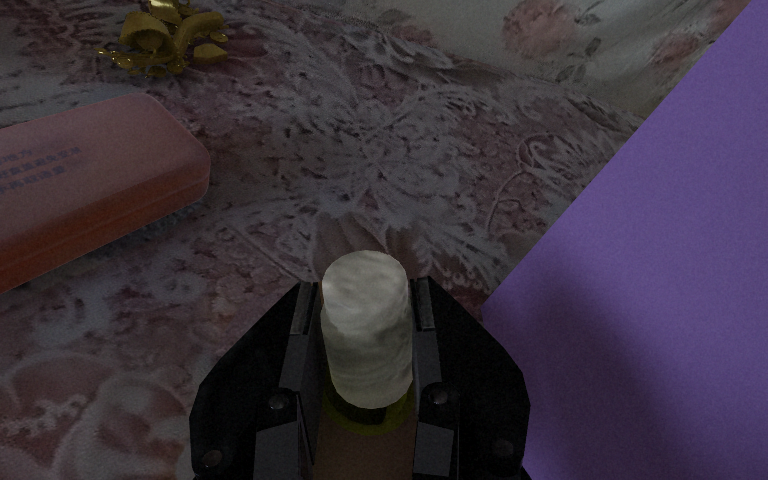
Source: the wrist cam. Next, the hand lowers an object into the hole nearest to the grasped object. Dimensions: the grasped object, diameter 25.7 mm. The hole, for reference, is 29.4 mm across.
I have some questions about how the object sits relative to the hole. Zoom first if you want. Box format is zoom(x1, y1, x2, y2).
zoom(270, 230, 520, 480)
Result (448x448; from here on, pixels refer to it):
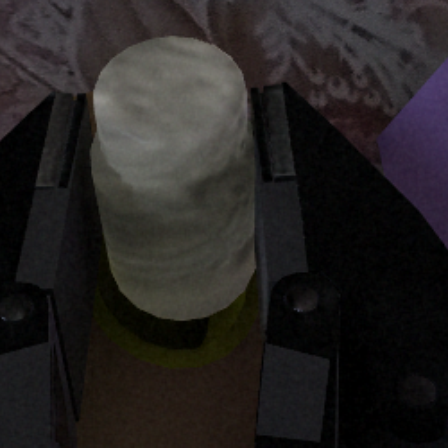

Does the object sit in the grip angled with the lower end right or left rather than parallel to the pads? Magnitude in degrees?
0°

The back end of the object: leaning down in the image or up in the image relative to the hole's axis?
up

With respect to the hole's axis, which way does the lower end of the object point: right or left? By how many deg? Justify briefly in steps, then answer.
Lower end at (184, 256)
30 mm back along its center line: (174, 146)
If it were straight, that would be at (255, 178)
The difference has a component of 74.6 px left
At about 6.23 px/mm, that's 74.6 / 6.23 = 12.0 mm
Its back end leans asin(12.0 / 30) = 24° that way, so its lower end points right
So: right, 24°

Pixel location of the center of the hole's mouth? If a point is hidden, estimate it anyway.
(172, 265)

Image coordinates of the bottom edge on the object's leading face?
(182, 324)

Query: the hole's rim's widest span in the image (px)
168 px

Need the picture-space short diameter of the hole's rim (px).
146 px

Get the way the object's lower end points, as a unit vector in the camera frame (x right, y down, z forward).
[0.03, 0.74, 0.67]

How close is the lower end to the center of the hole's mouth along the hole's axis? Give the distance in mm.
5.2 mm

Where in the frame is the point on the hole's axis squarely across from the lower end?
(182, 254)

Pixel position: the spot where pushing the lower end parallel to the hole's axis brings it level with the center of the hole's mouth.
(174, 267)
